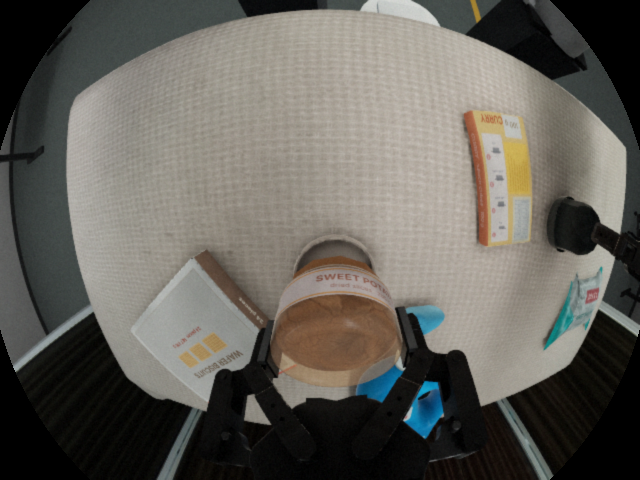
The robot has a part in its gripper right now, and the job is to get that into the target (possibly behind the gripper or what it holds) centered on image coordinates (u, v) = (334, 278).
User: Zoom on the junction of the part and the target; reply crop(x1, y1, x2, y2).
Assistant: crop(190, 150, 410, 370)
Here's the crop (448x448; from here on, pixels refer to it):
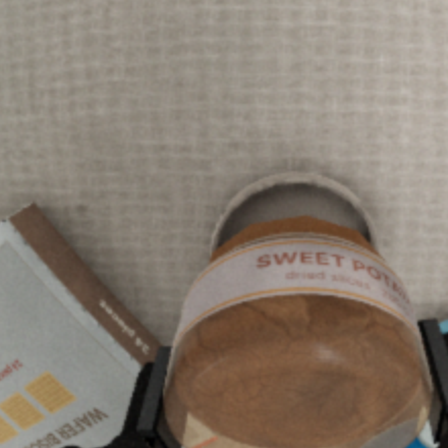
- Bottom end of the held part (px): [296, 296]
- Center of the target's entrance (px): [295, 261]
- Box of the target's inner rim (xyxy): [215, 183, 374, 328]
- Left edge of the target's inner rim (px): [215, 264]
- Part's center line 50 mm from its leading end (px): [298, 400]
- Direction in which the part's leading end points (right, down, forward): [0.04, -0.47, 0.88]
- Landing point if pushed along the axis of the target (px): [294, 254]
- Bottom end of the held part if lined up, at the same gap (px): [297, 304]
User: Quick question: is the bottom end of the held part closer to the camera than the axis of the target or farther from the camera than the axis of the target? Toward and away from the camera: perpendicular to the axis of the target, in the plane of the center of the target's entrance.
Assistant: Closer
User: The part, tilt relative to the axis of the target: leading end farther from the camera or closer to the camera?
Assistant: Closer
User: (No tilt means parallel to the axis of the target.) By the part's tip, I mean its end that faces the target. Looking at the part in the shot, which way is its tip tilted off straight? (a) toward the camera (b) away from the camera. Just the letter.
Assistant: a
